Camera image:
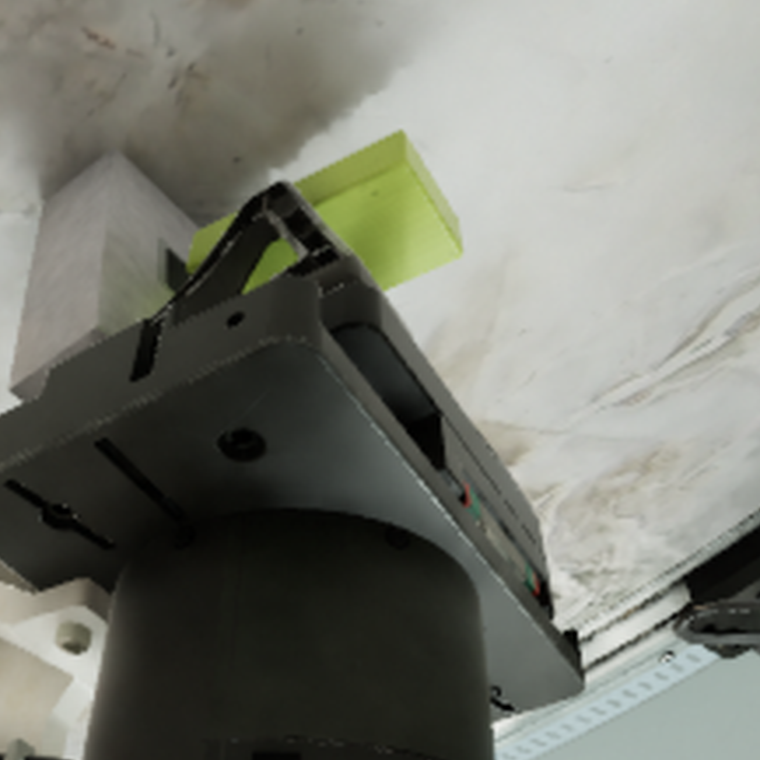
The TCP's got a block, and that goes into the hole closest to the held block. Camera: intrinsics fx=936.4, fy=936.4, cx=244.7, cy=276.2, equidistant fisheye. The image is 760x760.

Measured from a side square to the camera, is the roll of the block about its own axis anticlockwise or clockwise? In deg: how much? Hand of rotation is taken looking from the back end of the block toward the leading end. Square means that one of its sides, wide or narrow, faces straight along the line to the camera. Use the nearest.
Anticlockwise, 31°

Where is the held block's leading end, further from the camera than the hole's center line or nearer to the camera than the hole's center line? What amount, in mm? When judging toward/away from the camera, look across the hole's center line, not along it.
Unclear from this view: probably between 5.0 mm nearer and 6.0 mm further. A closer look or another angle would help.

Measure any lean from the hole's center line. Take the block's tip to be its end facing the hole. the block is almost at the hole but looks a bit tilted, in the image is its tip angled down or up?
its tip is angled up.

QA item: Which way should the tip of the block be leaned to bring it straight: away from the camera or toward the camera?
The tip should be leaned 5° toward the camera.

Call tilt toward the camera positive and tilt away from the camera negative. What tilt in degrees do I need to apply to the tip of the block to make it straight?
+5°
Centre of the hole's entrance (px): [206, 302]
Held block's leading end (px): [222, 291]
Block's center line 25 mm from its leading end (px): [309, 250]
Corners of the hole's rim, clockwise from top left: [166, 246], [242, 317], [246, 357], [166, 285]
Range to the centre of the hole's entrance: 23.2 cm
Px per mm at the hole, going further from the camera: 1.5
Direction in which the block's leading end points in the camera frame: [-0.83, 0.39, 0.40]
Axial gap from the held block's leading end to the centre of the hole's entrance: 4.9 mm
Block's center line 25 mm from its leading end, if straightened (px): [303, 236]
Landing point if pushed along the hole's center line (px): [207, 302]
